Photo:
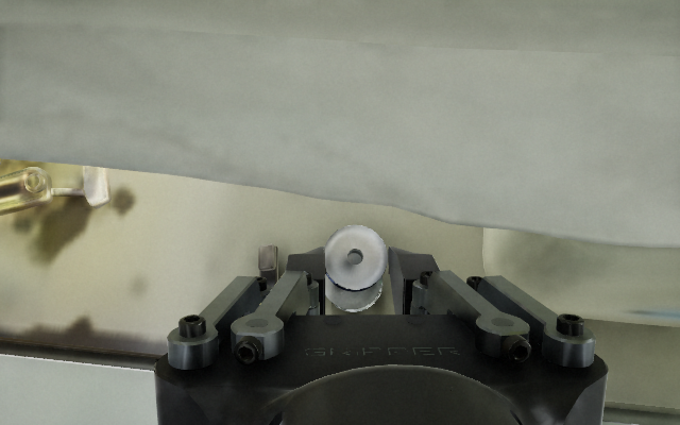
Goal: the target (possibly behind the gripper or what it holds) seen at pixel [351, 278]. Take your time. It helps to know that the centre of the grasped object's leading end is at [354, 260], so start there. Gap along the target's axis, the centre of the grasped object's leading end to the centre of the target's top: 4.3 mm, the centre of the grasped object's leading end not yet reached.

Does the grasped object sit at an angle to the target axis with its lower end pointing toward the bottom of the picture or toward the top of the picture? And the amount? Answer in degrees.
Up, 2 degrees
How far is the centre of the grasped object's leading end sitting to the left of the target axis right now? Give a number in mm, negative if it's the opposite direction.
-1.4
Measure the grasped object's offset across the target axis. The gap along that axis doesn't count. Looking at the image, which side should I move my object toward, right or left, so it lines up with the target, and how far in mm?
Left, 1.4 mm
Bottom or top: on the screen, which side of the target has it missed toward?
top
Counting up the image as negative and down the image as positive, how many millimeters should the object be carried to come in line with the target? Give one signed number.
+6.8 mm
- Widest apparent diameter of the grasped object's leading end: 63 px
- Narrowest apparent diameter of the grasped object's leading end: 61 px
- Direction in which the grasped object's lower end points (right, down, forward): [-0.02, 0.22, 0.98]
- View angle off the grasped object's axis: 8 degrees
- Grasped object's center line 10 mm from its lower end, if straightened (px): [352, 256]
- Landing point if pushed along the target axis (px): [354, 262]
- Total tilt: 6 degrees
